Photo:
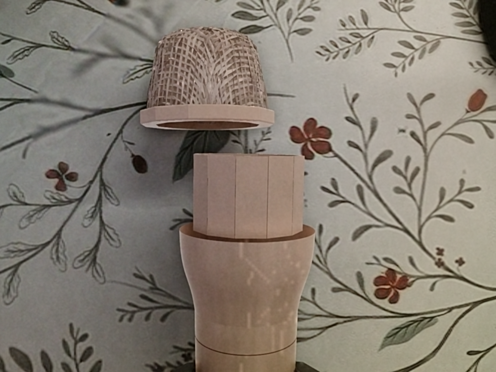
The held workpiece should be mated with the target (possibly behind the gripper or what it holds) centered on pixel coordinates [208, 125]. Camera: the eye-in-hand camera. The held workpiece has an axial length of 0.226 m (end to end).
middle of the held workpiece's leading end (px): [248, 154]
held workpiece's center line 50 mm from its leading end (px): [246, 300]
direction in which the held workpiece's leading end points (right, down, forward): [0.02, -1.00, -0.09]
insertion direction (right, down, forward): [-0.01, -1.00, -0.05]
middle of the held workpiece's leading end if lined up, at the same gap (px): [208, 156]
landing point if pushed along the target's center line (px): [248, 119]
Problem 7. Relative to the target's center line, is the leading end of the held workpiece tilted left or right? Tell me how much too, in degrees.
right, 1°
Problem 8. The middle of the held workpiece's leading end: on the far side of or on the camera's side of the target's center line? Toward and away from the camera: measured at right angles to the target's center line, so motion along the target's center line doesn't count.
camera's side
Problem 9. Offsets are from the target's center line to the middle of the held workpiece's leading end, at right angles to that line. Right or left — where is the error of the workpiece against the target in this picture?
Right
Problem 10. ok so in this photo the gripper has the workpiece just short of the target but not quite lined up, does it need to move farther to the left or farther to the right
farther to the left
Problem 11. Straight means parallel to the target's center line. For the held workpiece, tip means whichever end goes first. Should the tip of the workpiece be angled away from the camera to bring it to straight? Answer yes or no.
yes
